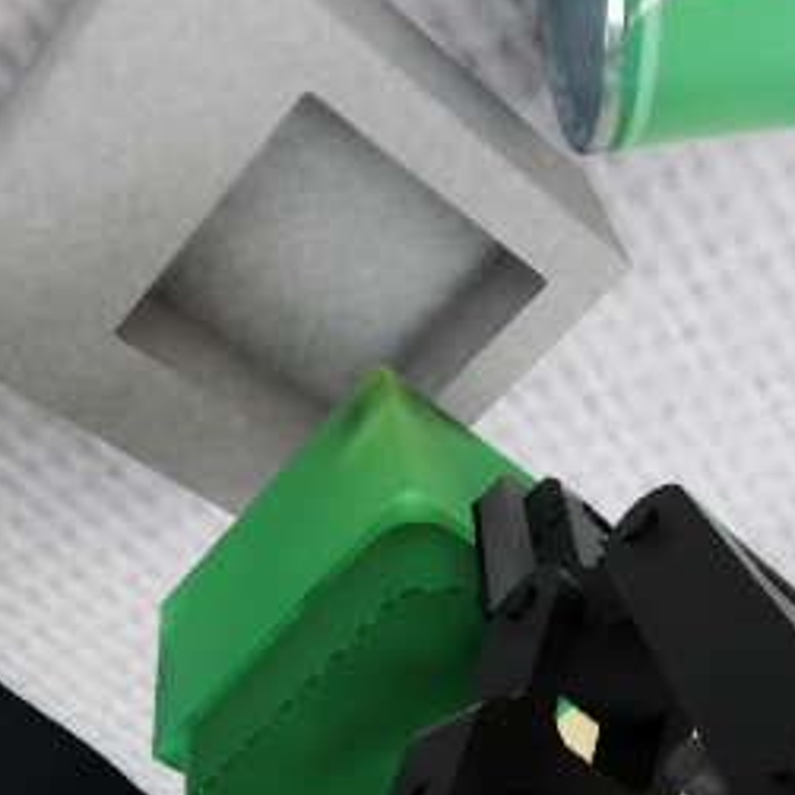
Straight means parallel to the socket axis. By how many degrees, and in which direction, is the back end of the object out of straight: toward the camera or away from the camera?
6°, toward the camera
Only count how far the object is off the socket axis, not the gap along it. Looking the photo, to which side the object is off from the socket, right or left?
Right
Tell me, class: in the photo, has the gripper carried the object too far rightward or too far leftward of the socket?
It has carried it too far rightward.
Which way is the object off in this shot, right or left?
It's off to the right.
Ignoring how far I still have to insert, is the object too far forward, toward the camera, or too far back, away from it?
It's too far back.
